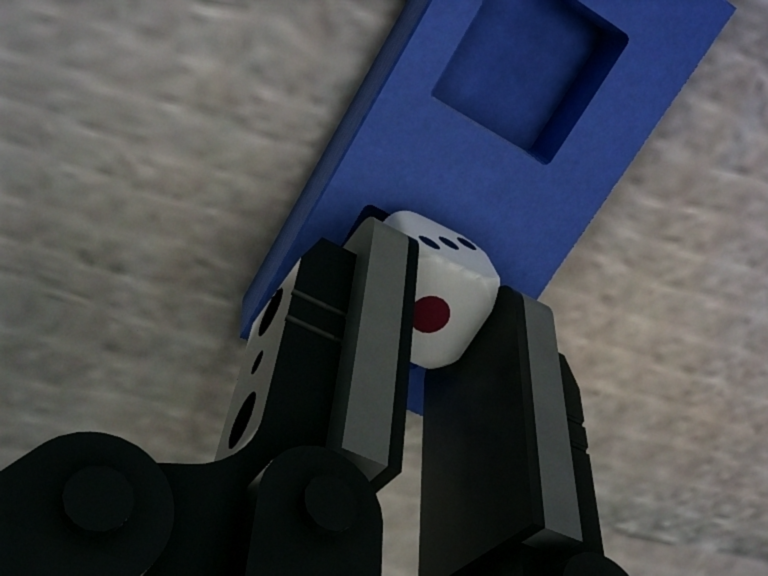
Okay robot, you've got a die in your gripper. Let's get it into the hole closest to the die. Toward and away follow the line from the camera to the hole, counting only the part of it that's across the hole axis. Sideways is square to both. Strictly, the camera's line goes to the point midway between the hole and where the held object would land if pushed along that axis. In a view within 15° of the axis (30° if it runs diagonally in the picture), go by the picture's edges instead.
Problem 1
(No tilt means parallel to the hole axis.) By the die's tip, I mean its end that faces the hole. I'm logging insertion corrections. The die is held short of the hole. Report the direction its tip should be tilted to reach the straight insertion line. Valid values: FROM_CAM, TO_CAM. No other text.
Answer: FROM_CAM

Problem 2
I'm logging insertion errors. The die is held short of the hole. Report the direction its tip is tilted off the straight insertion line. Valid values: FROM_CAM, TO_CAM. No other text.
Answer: TO_CAM

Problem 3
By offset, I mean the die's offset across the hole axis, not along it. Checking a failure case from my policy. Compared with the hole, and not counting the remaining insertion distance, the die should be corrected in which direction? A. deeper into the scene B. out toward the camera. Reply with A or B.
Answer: A

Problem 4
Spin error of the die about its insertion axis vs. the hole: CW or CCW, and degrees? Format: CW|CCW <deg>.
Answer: CCW 2

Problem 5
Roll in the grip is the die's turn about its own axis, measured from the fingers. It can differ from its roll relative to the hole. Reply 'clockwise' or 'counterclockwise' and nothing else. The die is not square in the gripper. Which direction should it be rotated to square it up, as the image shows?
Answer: clockwise

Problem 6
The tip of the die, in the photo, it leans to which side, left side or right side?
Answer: right

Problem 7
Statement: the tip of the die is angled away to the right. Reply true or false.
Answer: true

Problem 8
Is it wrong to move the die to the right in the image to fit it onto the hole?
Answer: Yes

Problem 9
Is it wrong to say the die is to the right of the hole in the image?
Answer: No
